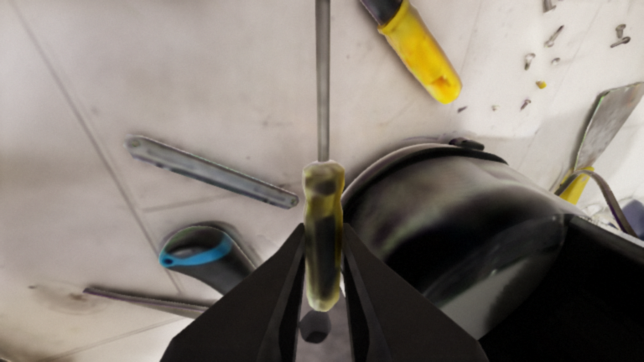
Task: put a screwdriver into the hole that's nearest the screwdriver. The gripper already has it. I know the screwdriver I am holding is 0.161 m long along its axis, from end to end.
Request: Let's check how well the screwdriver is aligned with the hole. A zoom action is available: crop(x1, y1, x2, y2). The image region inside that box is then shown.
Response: crop(240, 182, 420, 362)
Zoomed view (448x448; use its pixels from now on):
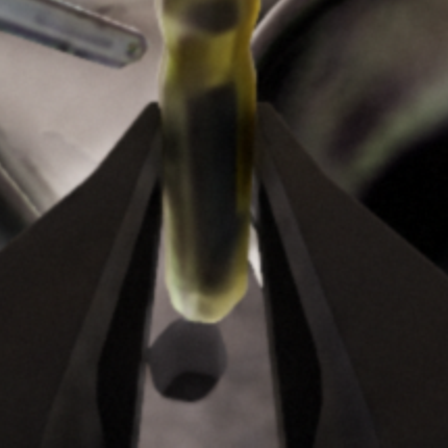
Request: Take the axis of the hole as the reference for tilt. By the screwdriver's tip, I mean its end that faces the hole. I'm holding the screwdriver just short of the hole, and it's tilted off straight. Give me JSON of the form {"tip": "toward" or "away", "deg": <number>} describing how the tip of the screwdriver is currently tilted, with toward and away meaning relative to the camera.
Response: {"tip": "toward", "deg": 8.0}
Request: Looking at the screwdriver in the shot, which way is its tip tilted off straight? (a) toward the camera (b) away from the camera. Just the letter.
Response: a
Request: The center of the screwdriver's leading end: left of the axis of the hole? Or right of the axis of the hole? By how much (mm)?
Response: right, 6 mm
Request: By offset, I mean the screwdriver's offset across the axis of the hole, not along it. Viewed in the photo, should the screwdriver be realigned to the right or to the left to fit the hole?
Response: Left
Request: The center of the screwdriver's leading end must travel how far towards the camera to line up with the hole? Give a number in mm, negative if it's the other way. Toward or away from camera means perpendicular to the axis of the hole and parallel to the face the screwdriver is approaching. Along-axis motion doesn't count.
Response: -7
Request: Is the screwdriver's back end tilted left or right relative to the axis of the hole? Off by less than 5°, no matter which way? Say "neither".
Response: neither
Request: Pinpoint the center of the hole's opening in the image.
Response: (187, 357)
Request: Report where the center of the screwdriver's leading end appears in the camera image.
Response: (206, 300)
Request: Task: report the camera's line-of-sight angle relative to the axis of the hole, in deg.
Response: 26.1°
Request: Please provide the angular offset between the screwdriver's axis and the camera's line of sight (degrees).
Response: 38.3°
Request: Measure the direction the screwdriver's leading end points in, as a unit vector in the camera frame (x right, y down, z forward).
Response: [0.00, 0.92, 0.38]
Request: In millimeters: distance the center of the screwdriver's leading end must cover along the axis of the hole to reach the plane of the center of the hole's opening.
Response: 40 mm
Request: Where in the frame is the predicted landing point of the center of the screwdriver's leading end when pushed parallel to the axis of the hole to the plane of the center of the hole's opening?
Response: (208, 381)
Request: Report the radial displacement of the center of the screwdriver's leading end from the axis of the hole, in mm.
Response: 9 mm
